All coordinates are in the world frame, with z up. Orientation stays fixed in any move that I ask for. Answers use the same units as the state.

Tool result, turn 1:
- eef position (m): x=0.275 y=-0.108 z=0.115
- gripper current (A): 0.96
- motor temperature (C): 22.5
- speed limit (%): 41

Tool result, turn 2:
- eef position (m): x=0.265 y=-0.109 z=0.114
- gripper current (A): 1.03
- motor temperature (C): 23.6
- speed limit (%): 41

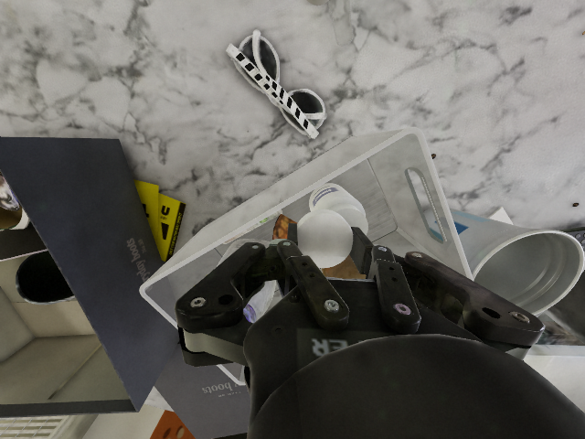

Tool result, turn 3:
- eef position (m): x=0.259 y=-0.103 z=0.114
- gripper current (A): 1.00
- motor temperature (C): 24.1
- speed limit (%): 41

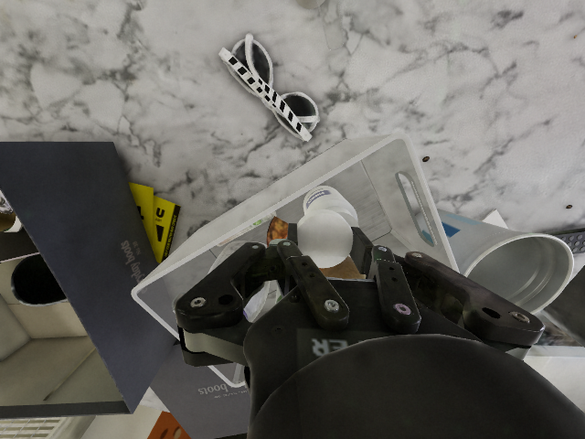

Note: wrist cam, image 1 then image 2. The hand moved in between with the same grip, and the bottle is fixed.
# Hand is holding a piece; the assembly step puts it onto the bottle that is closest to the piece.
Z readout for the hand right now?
0.114

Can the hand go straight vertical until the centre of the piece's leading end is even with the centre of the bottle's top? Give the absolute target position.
x=0.259 y=-0.103 z=0.100

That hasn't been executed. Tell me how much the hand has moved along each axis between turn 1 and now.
x=-0.016 y=0.005 z=-0.001
